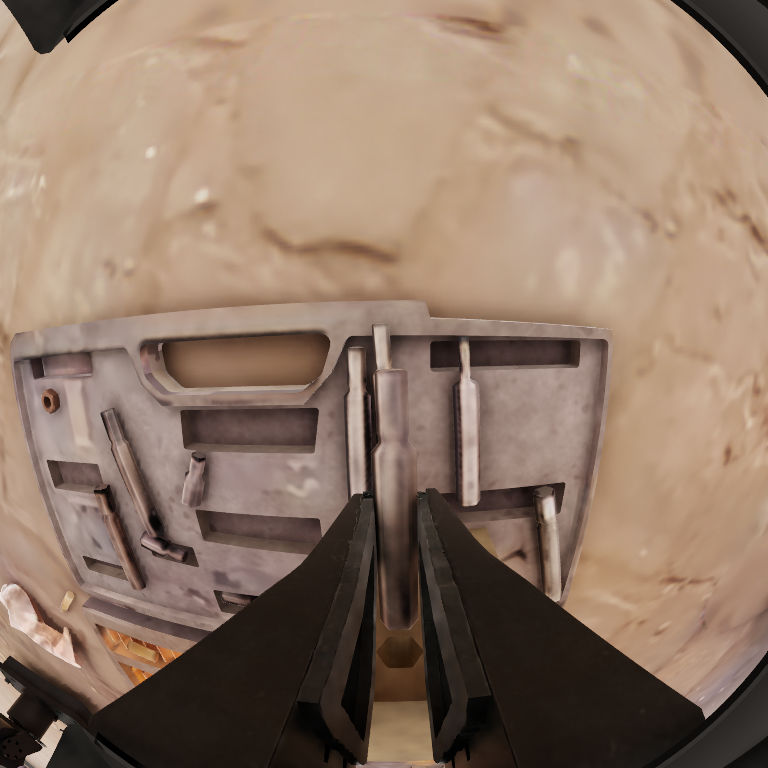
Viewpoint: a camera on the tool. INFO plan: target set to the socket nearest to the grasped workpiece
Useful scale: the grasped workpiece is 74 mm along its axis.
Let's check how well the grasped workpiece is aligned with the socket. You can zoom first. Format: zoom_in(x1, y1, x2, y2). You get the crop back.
zoom_in(320, 500, 530, 710)
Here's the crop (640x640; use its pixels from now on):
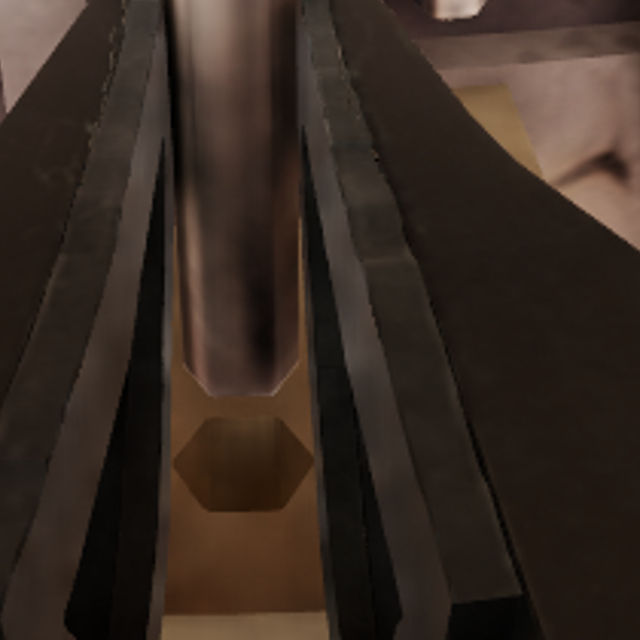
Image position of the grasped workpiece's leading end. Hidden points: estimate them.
x=241, y=369
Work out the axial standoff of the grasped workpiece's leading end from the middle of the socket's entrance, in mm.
16.3 mm
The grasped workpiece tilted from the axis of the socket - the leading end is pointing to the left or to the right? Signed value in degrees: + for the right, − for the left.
0
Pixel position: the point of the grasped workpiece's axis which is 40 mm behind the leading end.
x=230, y=12
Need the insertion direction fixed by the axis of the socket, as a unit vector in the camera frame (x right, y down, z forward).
[0.04, 0.98, 0.20]
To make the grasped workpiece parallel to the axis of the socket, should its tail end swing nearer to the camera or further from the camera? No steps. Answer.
Nearer
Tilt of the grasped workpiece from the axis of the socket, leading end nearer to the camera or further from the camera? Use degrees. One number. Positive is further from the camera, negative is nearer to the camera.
-6
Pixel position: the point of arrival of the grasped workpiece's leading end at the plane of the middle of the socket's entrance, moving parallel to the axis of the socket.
x=244, y=464
